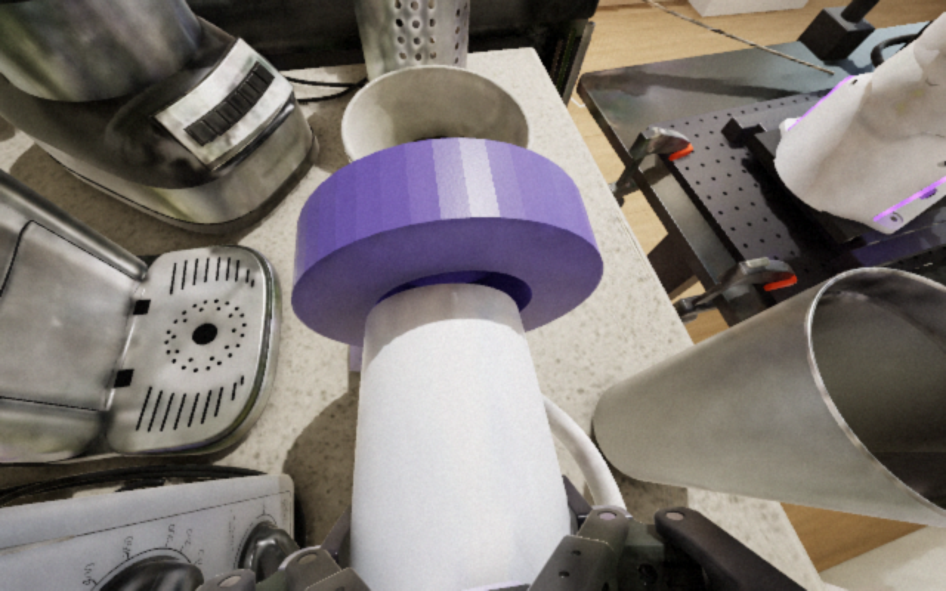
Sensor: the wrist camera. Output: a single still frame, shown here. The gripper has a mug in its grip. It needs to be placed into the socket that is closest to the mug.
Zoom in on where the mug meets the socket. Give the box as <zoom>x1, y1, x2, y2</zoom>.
<zoom>230, 111, 710, 591</zoom>
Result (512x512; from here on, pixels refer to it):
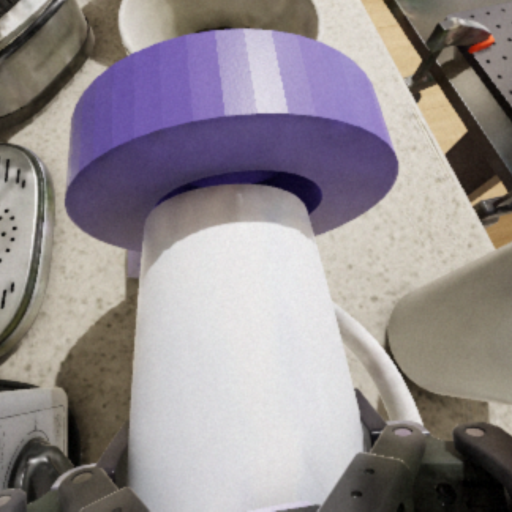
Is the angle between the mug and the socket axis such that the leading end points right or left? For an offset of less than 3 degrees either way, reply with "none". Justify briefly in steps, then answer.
Leading end at (227, 215)
50 mm back along its center line: (237, 330)
If it were straight, that would be at (239, 330)
The difference has a component of 2.1 px left
At about 2.5 px/mm, that's 2.1 / 2.5 = 0.8 mm
Its back end leans asin(0.8 / 50) = 1° that way, so its leading end points right
Final answer: none
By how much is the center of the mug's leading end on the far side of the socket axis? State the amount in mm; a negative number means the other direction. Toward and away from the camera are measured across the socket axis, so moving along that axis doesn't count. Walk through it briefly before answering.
Leading end at (227, 215), socket at (239, 211)
Gap along the axis ≈ 4.5 mm
Pushed straight in, it lands at (226, 206)
Its miss has a component of 5.8 px towards the camera
Scale that way ≈ 0.82 px/mm
Offset = 5.8 / 0.82 = 7.1 mm
Final answer: -7.1
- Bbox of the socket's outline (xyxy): [153, 170, 322, 238]
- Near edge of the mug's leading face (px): (221, 182)
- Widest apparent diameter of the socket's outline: 170 px
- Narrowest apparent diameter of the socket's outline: 65 px
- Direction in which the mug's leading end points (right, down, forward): [-0.12, -0.91, 0.41]
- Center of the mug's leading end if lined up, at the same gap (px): (240, 219)
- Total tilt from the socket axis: 1 degree
